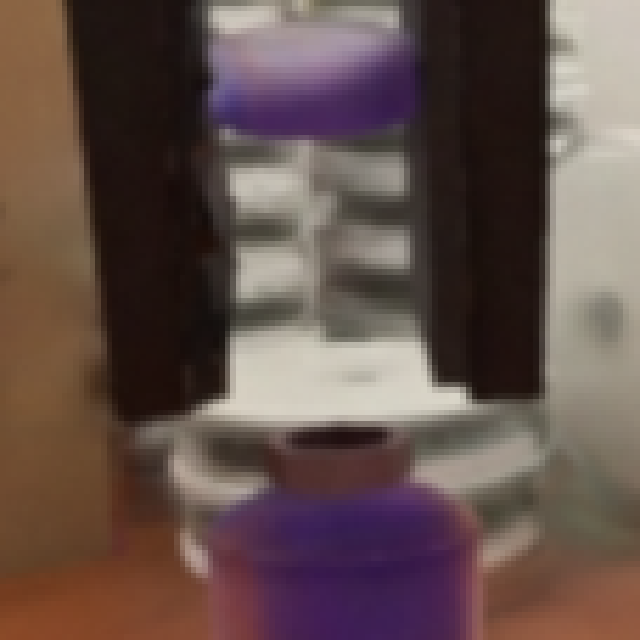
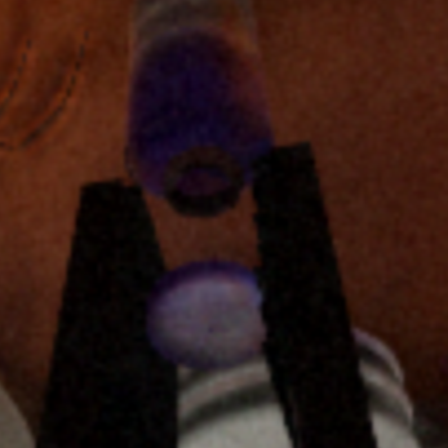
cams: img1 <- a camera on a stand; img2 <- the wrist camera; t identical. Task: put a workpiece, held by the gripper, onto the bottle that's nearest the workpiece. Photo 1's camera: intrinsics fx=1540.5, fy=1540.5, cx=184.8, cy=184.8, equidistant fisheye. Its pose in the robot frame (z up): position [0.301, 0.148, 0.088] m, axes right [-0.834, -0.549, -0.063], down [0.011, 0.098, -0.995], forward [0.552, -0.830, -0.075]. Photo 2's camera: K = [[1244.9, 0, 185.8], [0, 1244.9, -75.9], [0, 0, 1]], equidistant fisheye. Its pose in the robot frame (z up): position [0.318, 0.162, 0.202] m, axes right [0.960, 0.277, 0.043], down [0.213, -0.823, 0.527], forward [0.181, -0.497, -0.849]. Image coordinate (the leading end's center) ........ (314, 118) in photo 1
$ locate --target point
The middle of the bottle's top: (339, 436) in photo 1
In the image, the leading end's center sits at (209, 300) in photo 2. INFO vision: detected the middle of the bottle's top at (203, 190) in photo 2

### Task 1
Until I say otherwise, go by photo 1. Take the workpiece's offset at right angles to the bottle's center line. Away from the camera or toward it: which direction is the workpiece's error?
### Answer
Toward the camera.
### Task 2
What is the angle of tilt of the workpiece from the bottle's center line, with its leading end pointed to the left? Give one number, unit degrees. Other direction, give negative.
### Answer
0.2
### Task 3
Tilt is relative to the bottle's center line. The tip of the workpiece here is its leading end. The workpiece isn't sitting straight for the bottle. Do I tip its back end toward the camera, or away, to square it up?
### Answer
Away
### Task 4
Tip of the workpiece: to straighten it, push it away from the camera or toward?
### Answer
Toward
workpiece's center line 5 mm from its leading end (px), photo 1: (310, 61)
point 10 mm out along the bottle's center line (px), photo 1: (333, 330)
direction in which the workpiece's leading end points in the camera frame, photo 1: [0.08, 0.95, 0.30]
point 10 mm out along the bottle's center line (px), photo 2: (206, 234)
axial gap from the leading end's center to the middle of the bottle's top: 30 mm
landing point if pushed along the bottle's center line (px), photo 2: (199, 162)
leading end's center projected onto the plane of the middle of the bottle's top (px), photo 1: (331, 454)
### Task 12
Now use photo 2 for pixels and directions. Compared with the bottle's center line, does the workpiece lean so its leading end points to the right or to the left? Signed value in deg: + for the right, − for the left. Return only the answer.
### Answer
2.2
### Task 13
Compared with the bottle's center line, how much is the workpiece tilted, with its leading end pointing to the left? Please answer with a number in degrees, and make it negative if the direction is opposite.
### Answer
-2.2
